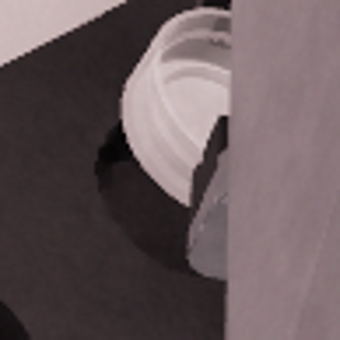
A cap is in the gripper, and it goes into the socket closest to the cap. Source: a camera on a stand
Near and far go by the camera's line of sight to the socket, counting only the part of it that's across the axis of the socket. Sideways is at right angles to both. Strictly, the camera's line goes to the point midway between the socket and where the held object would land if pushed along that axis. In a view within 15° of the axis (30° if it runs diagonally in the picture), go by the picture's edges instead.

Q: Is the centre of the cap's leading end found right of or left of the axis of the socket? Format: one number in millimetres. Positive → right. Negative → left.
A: -3
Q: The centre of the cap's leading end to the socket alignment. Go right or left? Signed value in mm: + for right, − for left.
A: 3
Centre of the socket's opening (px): [186, 193]
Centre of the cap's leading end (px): [209, 139]
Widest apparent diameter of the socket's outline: 199 px
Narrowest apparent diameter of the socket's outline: 138 px
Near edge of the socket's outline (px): [140, 250]
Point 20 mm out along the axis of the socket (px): [247, 119]
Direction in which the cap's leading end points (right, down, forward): [-0.41, 0.46, 0.79]
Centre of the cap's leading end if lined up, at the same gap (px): [224, 147]
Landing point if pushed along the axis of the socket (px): [171, 185]
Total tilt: 1°
